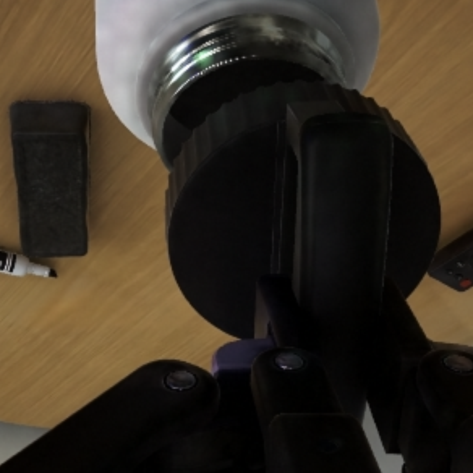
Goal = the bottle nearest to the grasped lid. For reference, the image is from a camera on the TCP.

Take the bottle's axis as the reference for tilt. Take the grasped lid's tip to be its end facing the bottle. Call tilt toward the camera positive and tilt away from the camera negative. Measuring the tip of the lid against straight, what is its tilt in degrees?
-19°

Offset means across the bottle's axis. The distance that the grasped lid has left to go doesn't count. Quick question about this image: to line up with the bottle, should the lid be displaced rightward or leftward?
It should be displaced leftward.

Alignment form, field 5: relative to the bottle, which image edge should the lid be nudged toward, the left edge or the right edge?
Left edge

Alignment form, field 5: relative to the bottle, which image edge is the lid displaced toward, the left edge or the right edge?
Right edge
